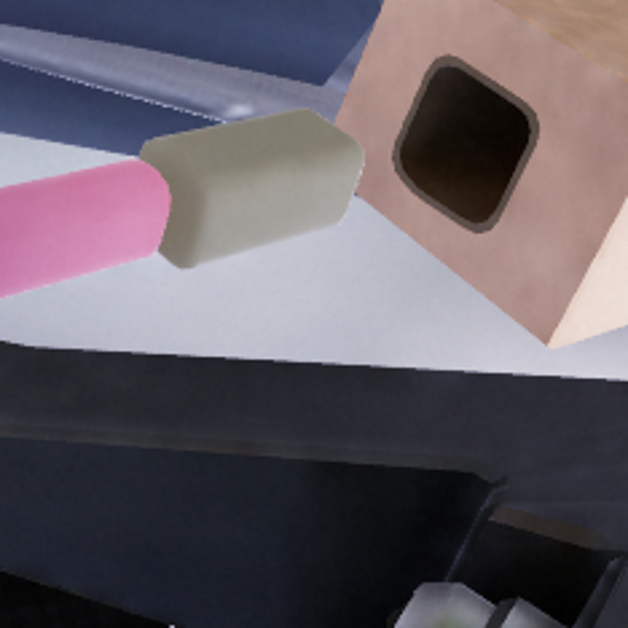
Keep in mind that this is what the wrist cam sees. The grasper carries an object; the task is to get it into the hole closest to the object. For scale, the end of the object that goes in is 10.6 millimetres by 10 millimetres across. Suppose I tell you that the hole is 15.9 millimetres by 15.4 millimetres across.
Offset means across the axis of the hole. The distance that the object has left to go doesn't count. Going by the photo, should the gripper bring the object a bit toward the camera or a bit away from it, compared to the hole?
A bit away from the camera, 3.3 mm.
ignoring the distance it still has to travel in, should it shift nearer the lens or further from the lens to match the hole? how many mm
further from the lens, 3.3 mm
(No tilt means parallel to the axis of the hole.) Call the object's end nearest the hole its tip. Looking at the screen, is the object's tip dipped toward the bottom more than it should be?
No
